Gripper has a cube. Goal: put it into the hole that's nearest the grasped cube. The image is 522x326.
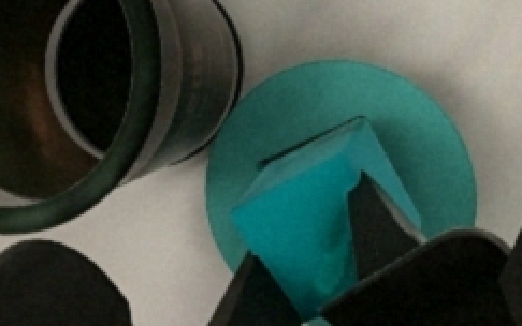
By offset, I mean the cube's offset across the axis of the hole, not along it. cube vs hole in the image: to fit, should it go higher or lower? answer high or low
low

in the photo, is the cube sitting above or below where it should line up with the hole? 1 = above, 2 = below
1

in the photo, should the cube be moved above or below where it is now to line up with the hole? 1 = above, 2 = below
2

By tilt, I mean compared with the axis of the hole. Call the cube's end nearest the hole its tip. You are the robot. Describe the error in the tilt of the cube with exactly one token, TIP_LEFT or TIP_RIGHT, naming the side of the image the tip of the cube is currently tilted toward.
TIP_RIGHT

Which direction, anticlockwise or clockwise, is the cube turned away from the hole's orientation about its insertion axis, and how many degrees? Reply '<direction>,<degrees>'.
anticlockwise,3.0

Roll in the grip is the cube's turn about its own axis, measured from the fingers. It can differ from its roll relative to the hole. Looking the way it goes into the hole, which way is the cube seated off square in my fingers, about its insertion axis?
Clockwise

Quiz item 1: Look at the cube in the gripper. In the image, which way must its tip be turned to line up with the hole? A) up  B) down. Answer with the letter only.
B

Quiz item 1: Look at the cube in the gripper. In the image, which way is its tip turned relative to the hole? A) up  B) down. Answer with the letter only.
A

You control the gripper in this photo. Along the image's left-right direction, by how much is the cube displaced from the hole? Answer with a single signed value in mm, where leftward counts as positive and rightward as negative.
-3 mm
